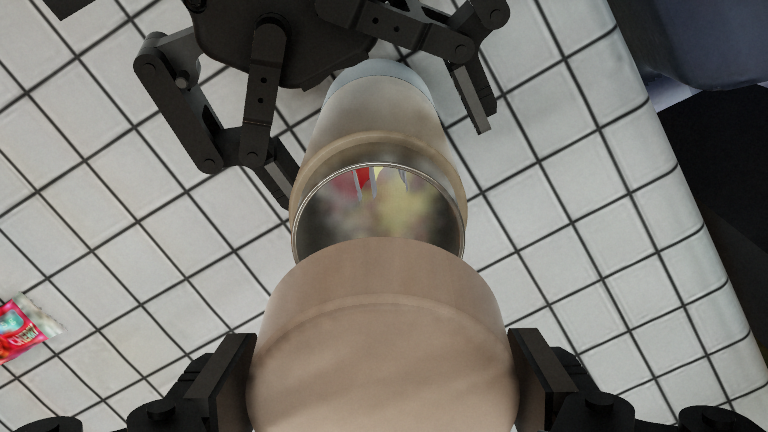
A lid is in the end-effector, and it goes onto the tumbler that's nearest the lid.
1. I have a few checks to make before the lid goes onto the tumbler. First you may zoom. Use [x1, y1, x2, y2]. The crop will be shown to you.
[140, 12, 560, 432]
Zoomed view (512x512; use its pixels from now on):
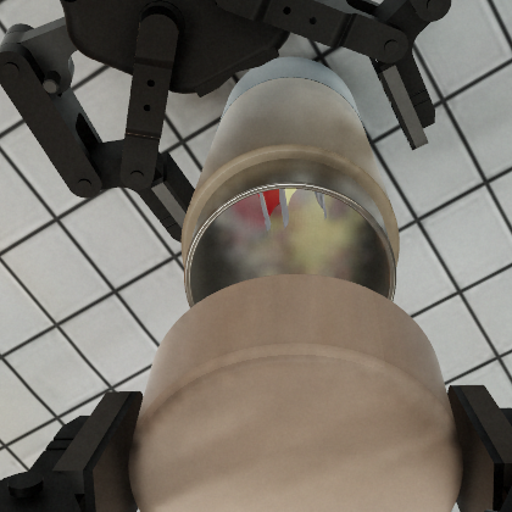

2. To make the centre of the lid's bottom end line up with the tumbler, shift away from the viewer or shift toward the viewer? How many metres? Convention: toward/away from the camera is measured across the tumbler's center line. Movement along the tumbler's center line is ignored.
Toward, 0.007 m

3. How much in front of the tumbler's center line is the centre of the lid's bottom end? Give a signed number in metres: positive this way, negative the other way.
-0.007

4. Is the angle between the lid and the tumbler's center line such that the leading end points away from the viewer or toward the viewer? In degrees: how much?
Toward, 5.7 degrees

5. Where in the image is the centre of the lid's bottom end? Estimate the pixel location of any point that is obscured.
(295, 395)

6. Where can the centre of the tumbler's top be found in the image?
(290, 282)

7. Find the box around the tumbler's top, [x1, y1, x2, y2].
[183, 181, 397, 373]

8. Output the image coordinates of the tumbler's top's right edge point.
(397, 282)

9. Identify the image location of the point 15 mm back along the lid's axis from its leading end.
(295, 445)

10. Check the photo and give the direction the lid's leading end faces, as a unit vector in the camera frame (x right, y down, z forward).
[0.00, -0.50, 0.87]

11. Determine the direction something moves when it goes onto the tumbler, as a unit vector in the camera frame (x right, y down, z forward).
[-0.01, -0.41, 0.91]

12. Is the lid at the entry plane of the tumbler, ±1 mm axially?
No

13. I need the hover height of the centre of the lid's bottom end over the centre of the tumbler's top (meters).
0.040 m
